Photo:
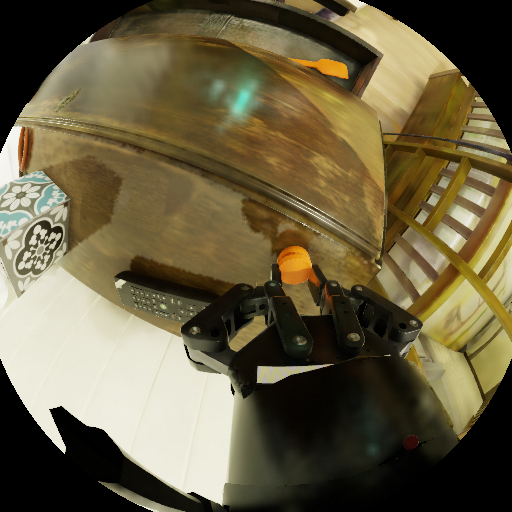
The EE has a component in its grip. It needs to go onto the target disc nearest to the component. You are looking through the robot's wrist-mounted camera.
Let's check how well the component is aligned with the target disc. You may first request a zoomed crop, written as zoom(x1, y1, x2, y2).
zoom(250, 220, 350, 320)
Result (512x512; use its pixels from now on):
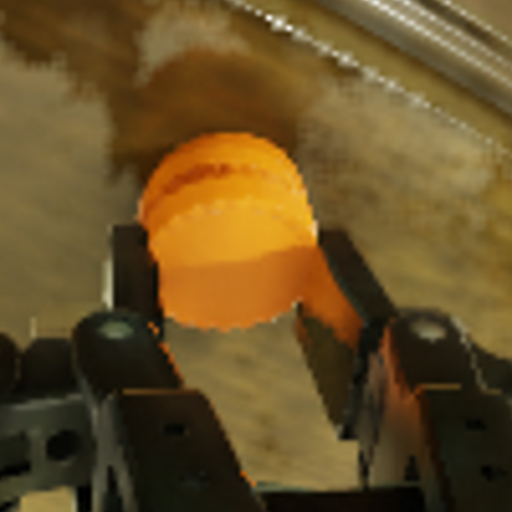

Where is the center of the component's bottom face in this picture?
(227, 242)

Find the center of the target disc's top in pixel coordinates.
(223, 235)

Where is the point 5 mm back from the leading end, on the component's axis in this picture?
(230, 262)

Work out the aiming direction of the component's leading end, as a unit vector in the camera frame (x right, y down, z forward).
[0.05, -0.64, 0.77]

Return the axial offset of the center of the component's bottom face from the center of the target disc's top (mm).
7.6 mm

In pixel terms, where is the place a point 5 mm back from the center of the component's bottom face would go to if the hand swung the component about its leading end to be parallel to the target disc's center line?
(229, 259)

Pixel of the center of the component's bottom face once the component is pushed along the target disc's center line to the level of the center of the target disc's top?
(223, 219)

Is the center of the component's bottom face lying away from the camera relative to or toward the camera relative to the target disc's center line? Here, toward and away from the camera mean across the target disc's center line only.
toward

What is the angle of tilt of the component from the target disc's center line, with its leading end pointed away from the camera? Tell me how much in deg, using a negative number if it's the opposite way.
-8
